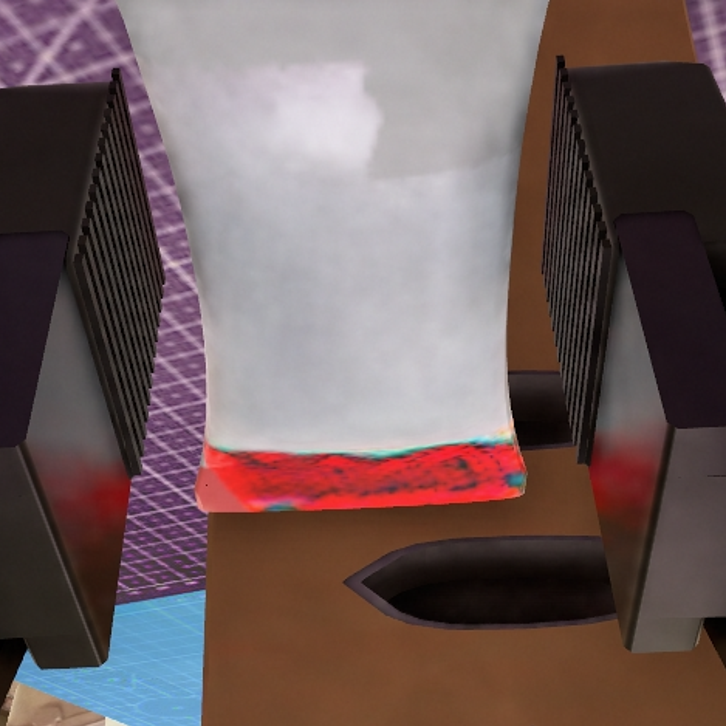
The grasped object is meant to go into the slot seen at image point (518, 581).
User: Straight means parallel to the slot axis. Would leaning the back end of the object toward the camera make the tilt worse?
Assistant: No
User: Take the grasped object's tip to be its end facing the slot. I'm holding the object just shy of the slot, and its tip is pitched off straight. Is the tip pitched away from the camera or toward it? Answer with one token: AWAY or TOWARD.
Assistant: TOWARD
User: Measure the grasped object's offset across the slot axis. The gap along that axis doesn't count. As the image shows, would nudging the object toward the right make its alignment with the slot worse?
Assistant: No
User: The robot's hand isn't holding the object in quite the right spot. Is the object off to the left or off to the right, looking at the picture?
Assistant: It's off to the left.
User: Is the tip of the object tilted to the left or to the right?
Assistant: The tip is tilted to the right.
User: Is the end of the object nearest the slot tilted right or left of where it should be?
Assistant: right
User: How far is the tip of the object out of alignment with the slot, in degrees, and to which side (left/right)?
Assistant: 3 degrees, right
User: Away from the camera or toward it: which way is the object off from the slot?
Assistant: toward
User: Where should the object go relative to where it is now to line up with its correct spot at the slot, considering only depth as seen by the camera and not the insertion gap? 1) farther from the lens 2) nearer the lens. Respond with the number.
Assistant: 1
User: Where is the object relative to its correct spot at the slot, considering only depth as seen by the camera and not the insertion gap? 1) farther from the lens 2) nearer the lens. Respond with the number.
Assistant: 2
